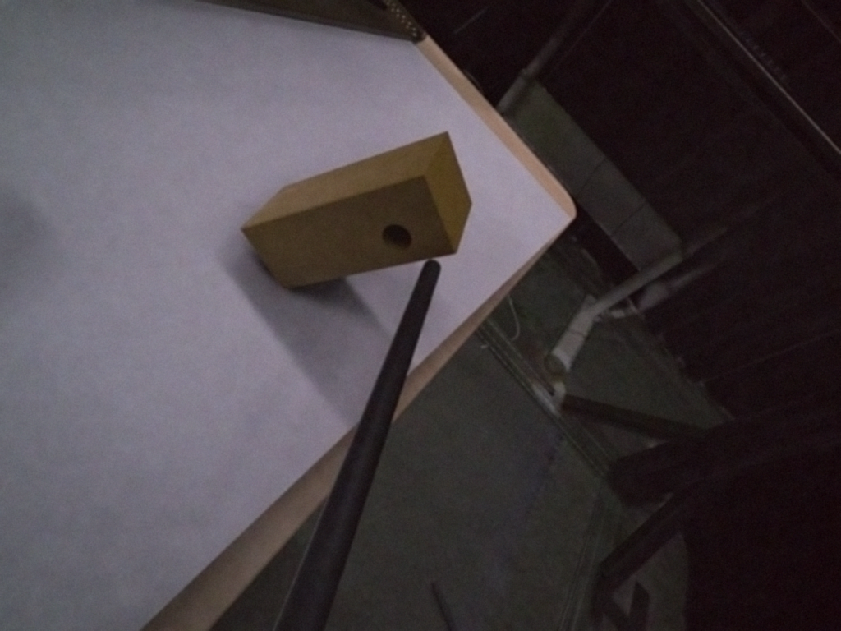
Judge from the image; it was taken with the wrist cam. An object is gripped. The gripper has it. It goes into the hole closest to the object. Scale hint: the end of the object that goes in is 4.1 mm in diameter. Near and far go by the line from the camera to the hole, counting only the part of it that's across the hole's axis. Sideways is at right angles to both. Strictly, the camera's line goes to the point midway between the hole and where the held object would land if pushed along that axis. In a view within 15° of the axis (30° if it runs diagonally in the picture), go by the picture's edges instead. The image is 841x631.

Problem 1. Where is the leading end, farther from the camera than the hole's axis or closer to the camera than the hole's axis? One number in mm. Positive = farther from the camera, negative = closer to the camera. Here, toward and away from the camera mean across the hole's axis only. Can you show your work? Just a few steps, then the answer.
Leading end at (433, 264), hole at (396, 238)
Gap along the axis ≈ 1.6 mm
Pushed straight in, it lands at (434, 260)
Its miss has a component of 4.8 px farther from the camera
Scale that way ≈ 3.78 px/mm
Offset = 4.8 / 3.78 = 1.3 mm
Answer: +1.3
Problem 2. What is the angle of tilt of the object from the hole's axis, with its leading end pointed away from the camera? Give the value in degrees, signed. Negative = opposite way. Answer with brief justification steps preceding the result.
If it were straight, the object would be seen about 38° from end-on
It's seen about 37° from end-on
Its rear end leans 38 - 37 = 1° closer to the camera, so its leading end points farther from the camera
Answer: +1
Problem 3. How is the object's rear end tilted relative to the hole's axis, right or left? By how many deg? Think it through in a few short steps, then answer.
Leading end at (433, 264)
50 mm back along its center line: (351, 486)
If it were straight, that would be at (350, 488)
The difference has a component of 0.1 px left
At about 7.77 px/mm, that's 0.1 / 7.77 = 0.0 mm
Its rear end leans asin(0.0 / 50) = 0° that way
Answer: 0 deg
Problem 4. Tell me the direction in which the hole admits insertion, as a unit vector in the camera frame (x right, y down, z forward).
[0.24, -0.66, 0.71]
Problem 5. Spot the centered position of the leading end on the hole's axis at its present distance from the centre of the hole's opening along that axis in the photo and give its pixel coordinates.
(394, 242)
